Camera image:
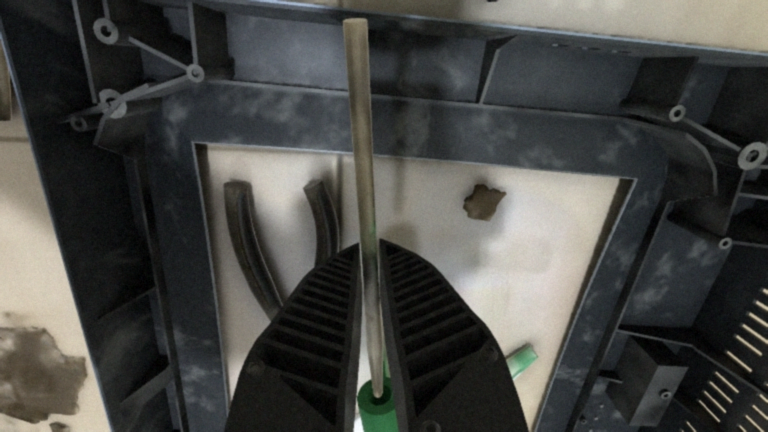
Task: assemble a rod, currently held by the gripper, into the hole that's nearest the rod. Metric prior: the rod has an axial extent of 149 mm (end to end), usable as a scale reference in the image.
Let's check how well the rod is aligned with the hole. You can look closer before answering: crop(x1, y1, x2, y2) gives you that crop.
crop(290, 292, 430, 432)
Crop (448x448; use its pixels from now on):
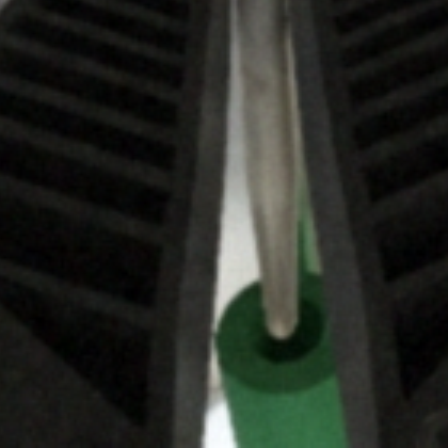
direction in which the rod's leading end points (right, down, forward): [0.02, 0.80, 0.60]

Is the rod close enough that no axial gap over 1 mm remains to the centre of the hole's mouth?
no

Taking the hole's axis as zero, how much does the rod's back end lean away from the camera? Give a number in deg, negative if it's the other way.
-15

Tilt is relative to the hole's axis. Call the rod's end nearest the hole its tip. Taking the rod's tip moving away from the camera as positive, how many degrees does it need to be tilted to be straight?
-15°
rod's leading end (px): (281,323)
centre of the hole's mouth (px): (287,329)

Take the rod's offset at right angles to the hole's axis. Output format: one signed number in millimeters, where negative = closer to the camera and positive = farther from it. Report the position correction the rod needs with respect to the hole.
7.1
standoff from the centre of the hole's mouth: 9.2 mm
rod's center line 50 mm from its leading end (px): (268,102)

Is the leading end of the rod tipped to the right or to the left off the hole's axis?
left
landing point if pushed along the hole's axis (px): (289,370)
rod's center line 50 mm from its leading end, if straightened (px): (228,28)
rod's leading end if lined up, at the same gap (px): (279,283)
